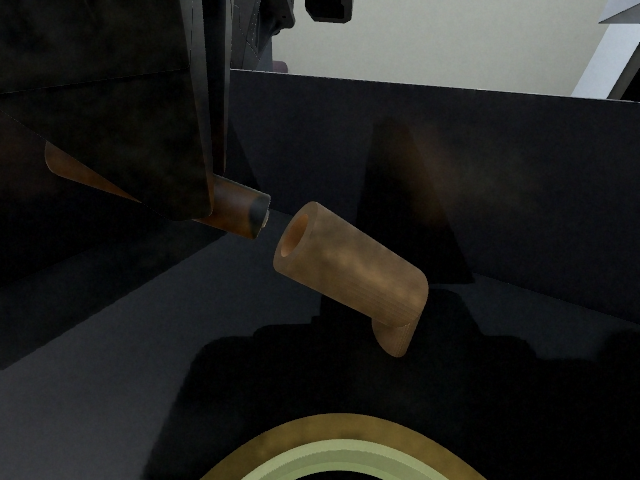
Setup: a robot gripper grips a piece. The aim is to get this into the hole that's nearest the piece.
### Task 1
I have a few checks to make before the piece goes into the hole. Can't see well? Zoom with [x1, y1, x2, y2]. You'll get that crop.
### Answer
[200, 150, 330, 280]
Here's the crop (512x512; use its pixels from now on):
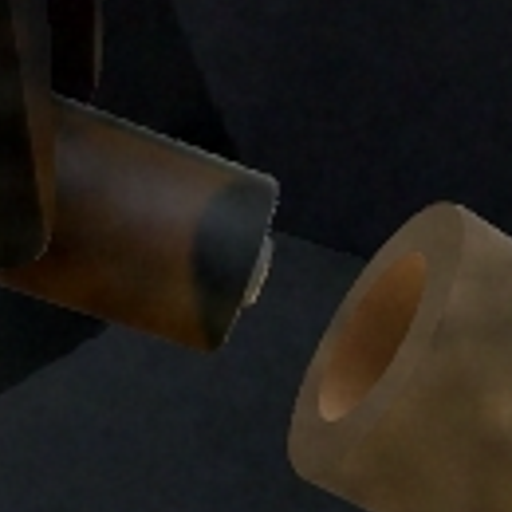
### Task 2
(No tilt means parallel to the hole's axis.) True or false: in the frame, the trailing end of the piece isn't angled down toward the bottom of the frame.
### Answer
False
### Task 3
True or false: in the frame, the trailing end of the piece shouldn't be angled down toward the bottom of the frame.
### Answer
True
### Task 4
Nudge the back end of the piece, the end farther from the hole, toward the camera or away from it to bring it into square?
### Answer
Toward the camera
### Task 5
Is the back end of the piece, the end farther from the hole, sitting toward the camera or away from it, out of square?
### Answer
Away from it
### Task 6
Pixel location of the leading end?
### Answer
(263, 274)
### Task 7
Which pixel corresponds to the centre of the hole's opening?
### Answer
(370, 334)
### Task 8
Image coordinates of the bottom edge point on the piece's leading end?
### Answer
(232, 360)
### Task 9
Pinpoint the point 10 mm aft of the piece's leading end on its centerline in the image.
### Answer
(131, 226)
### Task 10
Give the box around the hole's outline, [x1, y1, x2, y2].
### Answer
[319, 252, 426, 419]
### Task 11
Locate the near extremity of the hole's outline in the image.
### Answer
(398, 350)
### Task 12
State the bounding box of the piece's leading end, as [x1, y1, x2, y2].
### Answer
[232, 188, 295, 359]
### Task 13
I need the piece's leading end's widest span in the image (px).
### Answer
182
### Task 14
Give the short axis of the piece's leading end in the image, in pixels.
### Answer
16
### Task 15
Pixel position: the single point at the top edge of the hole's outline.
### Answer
(418, 252)
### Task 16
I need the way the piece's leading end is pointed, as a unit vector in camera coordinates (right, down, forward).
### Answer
[0.90, 0.32, 0.30]
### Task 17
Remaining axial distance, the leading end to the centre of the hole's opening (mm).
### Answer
10 mm
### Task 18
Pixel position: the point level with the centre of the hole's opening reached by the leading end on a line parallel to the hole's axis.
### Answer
(369, 335)
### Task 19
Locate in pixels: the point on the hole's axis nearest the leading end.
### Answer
(264, 274)
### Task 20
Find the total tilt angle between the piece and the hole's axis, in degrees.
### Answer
11.7
